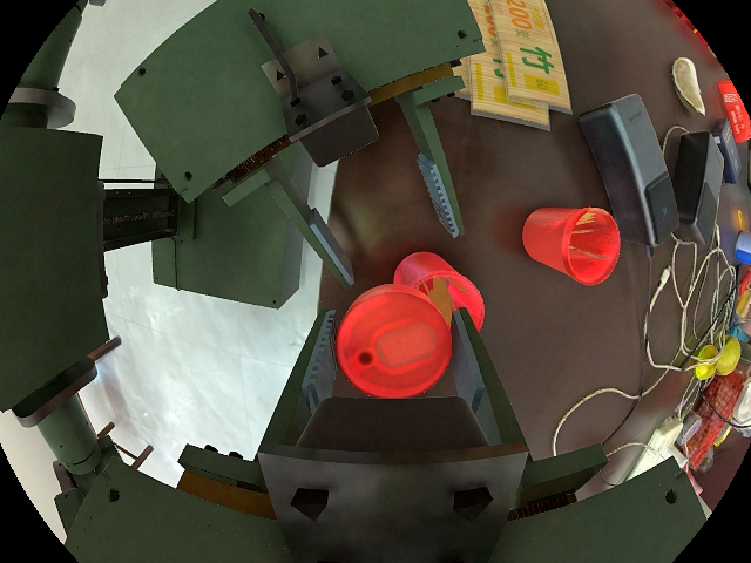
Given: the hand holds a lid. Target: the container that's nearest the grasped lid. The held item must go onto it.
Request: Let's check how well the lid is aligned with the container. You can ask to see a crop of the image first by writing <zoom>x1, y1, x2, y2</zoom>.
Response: <zoom>270, 190, 580, 500</zoom>
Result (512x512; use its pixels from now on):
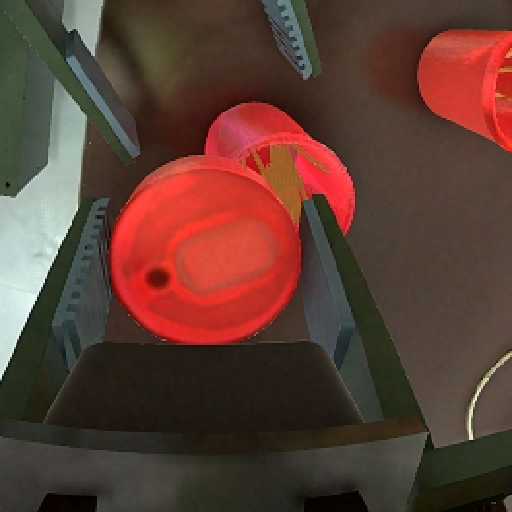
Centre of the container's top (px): (284, 210)
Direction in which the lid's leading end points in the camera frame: [0.06, -0.11, 0.99]

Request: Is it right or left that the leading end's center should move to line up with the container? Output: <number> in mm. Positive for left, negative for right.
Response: -26.4

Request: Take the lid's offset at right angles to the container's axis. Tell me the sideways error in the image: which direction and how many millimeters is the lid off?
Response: Left, 26.4 mm
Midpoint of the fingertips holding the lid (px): (204, 233)
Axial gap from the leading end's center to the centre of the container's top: 8.5 mm
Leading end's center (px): (204, 239)
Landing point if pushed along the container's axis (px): (203, 227)
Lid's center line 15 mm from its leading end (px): (204, 255)
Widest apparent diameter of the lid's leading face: 168 px
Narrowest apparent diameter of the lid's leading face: 159 px

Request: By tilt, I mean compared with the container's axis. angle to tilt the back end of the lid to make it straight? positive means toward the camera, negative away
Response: -9°

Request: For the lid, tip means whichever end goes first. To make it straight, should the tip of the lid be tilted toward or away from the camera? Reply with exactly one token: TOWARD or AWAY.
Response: TOWARD
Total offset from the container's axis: 26.5 mm
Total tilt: 9°
